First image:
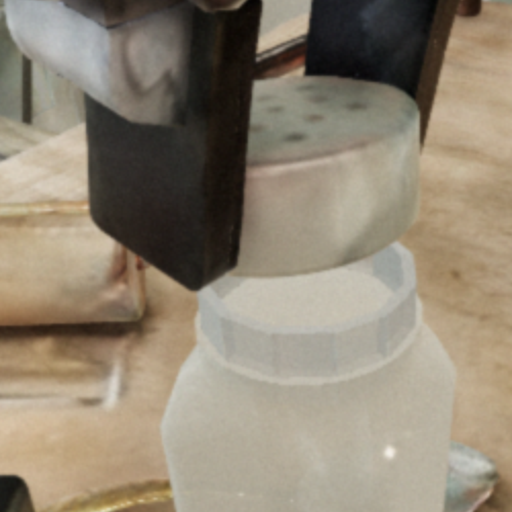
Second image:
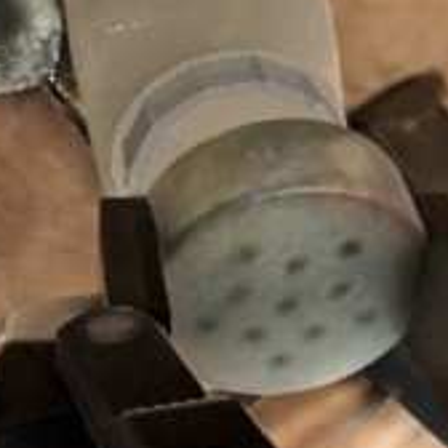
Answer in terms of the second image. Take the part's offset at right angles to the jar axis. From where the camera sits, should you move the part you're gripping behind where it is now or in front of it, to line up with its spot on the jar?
In front
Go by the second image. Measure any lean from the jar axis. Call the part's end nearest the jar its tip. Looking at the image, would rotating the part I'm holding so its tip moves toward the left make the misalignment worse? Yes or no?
No
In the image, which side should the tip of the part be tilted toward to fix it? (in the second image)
Left
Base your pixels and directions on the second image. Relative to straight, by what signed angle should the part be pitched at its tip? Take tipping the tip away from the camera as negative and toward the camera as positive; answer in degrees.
-4°
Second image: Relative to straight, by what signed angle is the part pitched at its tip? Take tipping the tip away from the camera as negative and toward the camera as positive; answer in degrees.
+4°
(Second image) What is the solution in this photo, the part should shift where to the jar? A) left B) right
A
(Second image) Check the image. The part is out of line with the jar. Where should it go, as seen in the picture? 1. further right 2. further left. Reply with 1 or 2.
2
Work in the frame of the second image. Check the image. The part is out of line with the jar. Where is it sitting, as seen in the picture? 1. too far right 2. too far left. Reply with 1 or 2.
1
